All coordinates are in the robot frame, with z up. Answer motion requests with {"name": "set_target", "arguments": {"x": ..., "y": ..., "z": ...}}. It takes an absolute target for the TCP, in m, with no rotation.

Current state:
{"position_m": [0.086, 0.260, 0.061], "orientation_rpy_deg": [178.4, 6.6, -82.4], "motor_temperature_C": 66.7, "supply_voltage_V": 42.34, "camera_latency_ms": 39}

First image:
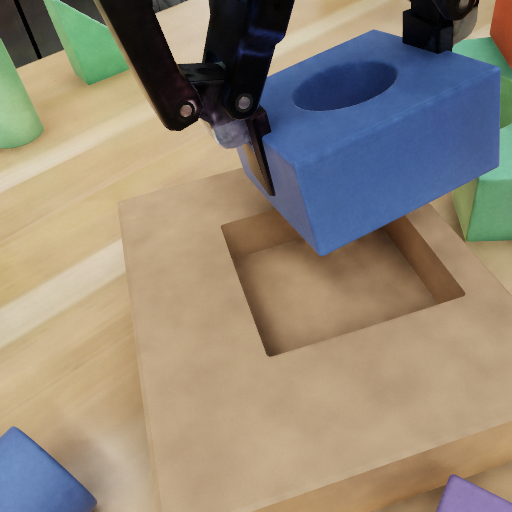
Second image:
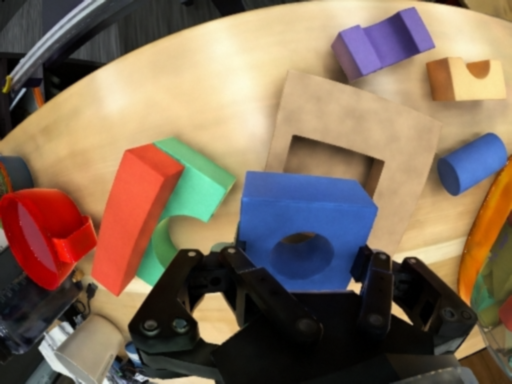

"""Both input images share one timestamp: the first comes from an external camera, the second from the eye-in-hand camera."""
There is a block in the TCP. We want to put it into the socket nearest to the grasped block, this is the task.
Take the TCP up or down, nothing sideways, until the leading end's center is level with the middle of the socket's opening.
{"name": "set_target", "arguments": {"x": 0.086, "y": 0.260, "z": 0.038}}
